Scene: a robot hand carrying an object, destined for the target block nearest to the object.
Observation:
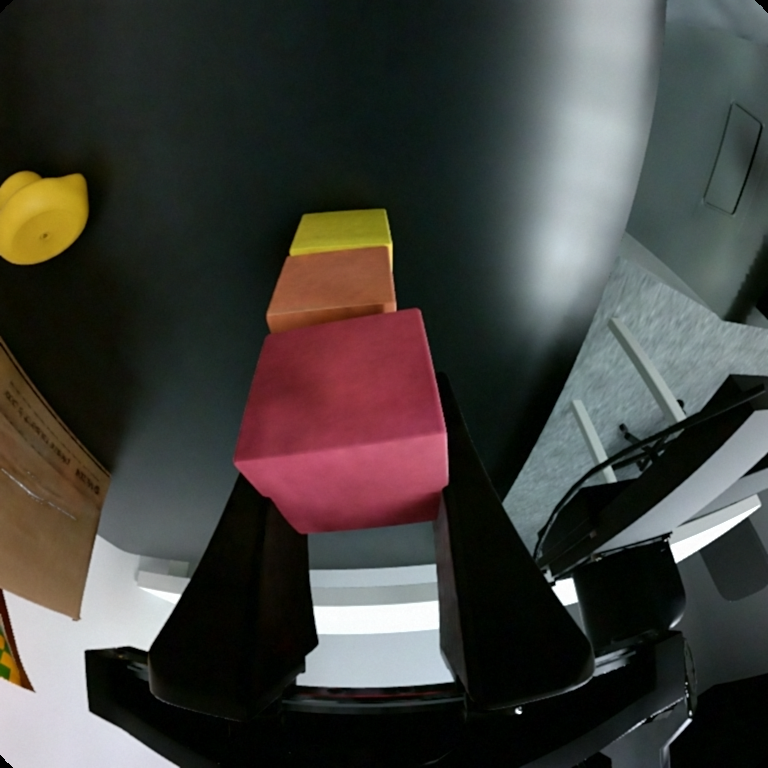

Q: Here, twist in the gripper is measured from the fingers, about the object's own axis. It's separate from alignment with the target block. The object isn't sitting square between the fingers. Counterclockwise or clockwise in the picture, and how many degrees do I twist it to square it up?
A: Clockwise, 6.1°

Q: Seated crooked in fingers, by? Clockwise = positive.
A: -6.1°

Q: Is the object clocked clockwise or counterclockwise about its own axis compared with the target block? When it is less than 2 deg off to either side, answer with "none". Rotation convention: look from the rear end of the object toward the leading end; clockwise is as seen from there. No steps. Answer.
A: counterclockwise

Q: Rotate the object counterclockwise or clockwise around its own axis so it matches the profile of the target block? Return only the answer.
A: clockwise

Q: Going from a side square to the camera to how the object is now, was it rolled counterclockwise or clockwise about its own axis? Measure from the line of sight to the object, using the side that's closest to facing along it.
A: counterclockwise

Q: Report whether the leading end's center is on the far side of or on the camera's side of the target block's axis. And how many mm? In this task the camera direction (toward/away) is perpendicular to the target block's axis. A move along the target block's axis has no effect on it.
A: camera's side, 5.5 mm

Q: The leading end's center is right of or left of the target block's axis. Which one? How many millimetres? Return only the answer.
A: right, 4.8 mm
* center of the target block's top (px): [338, 358]
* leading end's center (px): [355, 372]
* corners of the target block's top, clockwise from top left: [263, 315], [396, 301], [401, 394], [294, 403]
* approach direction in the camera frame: [-0.05, -0.73, 0.68]
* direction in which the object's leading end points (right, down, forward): [-0.05, -0.72, 0.69]
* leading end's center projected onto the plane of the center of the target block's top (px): [355, 344]
